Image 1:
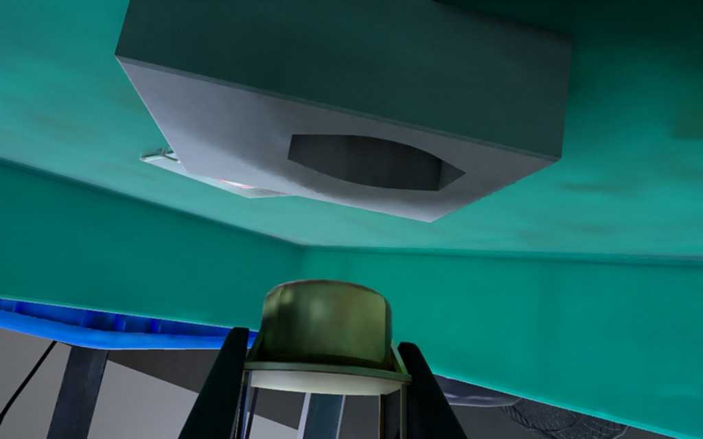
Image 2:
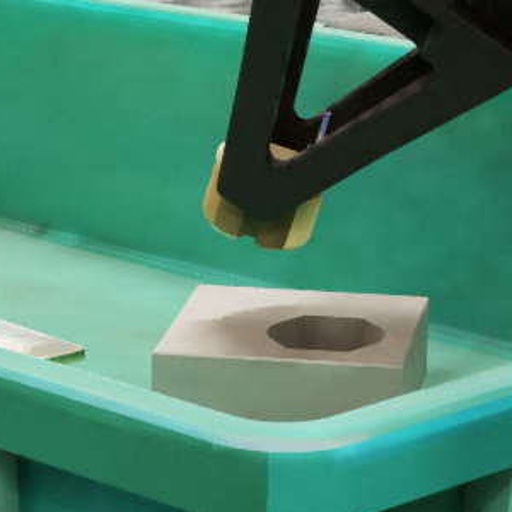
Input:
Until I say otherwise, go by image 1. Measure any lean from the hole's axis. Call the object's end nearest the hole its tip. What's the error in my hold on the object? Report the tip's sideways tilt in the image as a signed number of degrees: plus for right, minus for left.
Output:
-6°
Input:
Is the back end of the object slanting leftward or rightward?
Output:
It slants rightward.
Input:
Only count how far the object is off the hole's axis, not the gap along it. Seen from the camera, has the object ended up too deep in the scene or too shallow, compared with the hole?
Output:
Too deep
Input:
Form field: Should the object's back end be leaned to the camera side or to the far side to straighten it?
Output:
The back end should be leaned 16° to the far side.
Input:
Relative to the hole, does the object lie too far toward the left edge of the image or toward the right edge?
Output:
It lies too far toward the left edge.
